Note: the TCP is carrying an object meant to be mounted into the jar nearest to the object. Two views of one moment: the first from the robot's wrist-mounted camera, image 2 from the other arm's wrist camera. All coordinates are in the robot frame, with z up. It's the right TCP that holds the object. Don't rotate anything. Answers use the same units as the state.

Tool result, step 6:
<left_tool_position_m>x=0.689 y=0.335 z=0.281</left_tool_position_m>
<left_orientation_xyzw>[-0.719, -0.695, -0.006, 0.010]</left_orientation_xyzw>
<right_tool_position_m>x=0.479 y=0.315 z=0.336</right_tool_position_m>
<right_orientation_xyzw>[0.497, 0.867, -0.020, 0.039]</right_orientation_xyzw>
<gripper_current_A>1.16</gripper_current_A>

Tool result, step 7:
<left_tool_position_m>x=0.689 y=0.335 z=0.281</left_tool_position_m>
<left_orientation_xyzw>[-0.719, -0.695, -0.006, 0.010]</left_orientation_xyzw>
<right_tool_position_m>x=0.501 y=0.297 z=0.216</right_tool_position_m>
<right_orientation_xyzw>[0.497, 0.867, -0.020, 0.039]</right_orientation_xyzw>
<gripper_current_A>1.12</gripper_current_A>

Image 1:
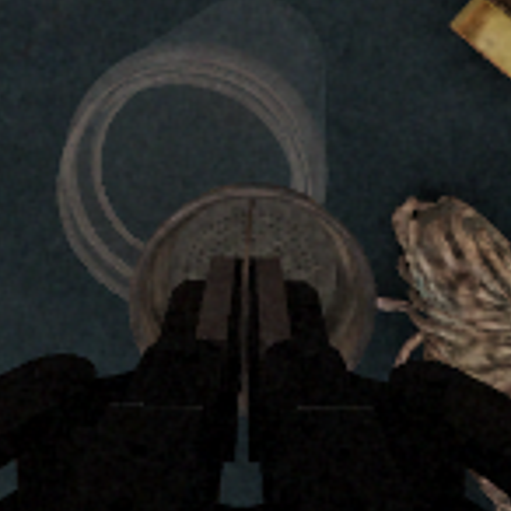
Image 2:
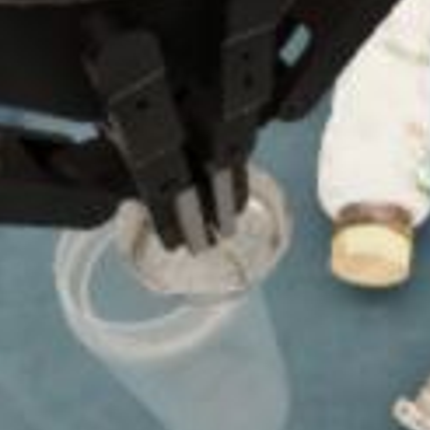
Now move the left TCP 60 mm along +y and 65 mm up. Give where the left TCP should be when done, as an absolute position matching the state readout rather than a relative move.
x=0.689 y=0.395 z=0.346

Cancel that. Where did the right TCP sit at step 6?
x=0.479 y=0.315 z=0.336

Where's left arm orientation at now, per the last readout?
[-0.719, -0.695, -0.006, 0.010]
